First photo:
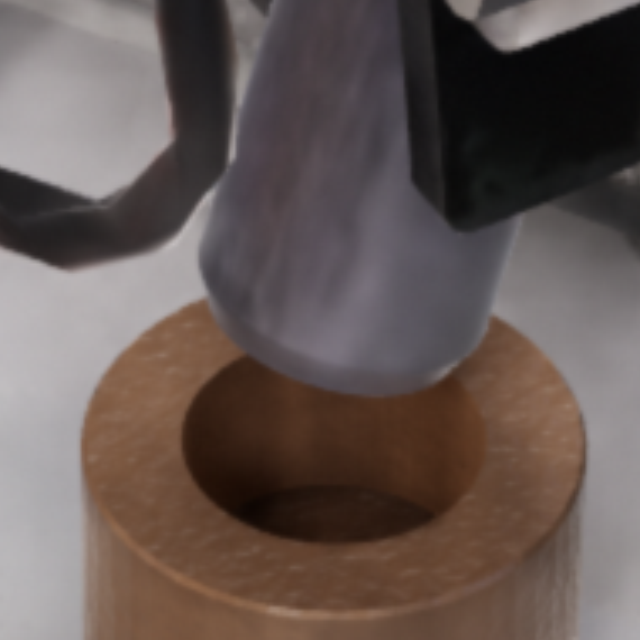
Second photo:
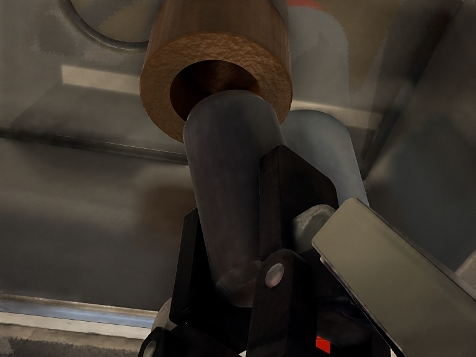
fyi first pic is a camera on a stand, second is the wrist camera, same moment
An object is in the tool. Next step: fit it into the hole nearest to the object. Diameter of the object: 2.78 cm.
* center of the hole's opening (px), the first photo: (334, 438)
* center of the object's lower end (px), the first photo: (331, 323)
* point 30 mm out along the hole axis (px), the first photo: (337, 197)
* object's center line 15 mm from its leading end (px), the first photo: (373, 189)
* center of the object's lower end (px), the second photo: (227, 116)
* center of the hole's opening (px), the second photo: (215, 97)
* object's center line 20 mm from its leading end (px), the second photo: (241, 173)
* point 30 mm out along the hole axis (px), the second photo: (209, 169)
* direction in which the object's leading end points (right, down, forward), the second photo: [-0.21, -0.83, 0.51]
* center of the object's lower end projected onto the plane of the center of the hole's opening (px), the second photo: (228, 93)
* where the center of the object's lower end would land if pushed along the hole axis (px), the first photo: (329, 407)
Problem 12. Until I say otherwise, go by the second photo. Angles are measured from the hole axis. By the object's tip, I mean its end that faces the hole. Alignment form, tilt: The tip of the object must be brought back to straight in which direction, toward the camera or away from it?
The tip must be brought back 9.3° away from the camera.
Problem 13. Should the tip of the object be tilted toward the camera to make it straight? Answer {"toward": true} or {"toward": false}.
{"toward": false}
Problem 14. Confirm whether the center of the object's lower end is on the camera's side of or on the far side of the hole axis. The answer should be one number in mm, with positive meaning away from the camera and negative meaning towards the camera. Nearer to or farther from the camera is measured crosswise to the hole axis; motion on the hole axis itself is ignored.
-2.1
